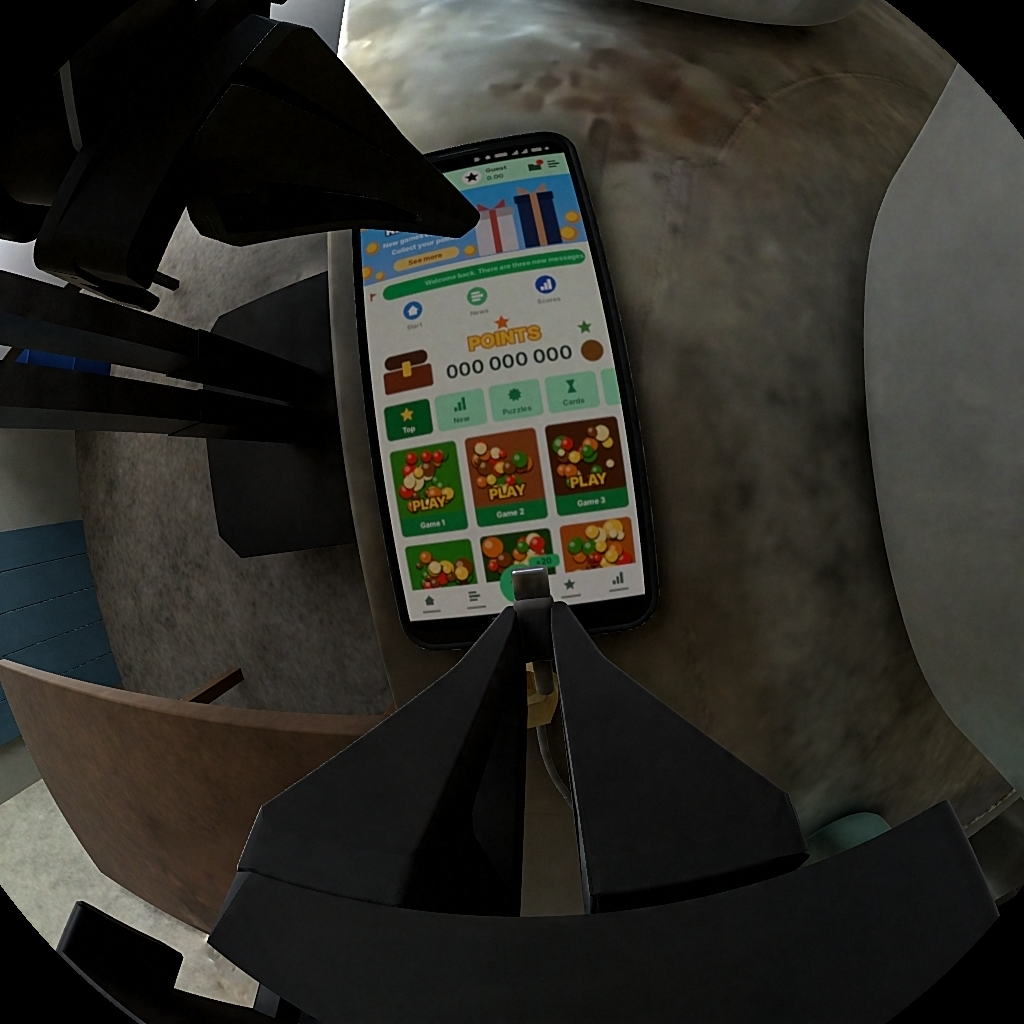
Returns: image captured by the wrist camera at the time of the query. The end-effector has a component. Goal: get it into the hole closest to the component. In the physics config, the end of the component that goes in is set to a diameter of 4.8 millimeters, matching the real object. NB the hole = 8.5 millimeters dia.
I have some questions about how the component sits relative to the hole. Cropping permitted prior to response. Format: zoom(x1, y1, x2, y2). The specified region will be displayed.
zoom(430, 570, 590, 730)
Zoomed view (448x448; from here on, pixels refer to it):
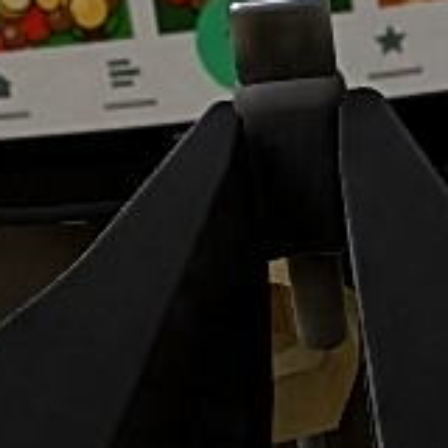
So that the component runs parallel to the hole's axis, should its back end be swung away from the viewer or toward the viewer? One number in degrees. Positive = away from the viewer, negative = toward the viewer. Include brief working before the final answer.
Leading end at (323, 333)
30 mm back along its center line: (286, 69)
If it were straight, that would be at (273, 136)
The difference has a component of 68.8 px away from the viewer
At about 9.62 px/mm, that's 68.8 / 9.62 = 7.2 mm
Its back end leans asin(7.2 / 30) = 14° that way, so its leading end points toward the viewer
Final answer: -14
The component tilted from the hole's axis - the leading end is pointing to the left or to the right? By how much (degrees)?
5° left
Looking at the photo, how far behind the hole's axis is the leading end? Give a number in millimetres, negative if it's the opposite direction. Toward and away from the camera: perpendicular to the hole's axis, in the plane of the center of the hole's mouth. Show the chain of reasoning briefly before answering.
Leading end at (323, 333), hole at (266, 319)
Gap along the axis ≈ 2.2 mm
Pushed straight in, it lands at (326, 344)
Its miss has a component of 40.7 px toward the viewer
Scale that way ≈ 8.73 px/mm
Offset = 40.7 / 8.73 = 4.7 mm
Final answer: -4.7
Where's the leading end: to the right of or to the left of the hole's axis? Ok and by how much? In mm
4.8 mm right
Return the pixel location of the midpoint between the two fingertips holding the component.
(302, 150)
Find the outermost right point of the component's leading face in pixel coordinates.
(348, 327)
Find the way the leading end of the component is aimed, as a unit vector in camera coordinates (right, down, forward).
[0.14, 0.92, 0.37]
